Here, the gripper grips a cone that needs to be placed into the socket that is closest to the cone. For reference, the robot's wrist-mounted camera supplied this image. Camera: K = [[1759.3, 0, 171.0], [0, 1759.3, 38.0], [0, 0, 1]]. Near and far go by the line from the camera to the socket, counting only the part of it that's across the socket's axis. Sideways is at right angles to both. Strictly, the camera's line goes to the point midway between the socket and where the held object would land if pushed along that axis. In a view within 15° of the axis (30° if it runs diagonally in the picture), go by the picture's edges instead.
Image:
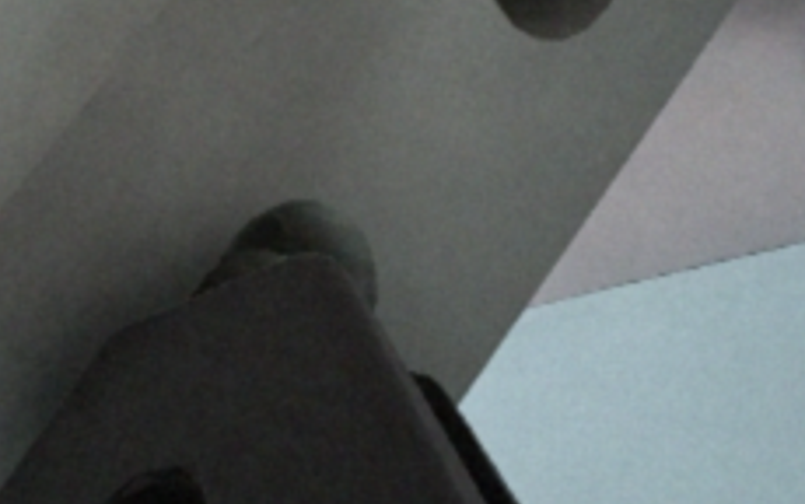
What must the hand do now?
Swing the cone's tail end 10° up in the image and 3° away from the camera, pivoting on its leading end. Move the cone 4.1 mm away from the camera. Then push it straight in.

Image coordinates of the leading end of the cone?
[244, 312]

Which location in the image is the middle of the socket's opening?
[293, 305]

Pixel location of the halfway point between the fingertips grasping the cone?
[279, 360]

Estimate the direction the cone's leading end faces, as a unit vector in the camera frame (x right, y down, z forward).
[-0.42, -0.26, 0.87]

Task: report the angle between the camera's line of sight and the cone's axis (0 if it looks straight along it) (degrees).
37

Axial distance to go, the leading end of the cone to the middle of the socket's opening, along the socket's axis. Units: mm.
1.1 mm

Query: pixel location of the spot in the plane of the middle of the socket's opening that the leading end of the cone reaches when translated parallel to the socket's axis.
[233, 307]

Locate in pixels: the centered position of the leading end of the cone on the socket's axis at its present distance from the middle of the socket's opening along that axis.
[304, 310]
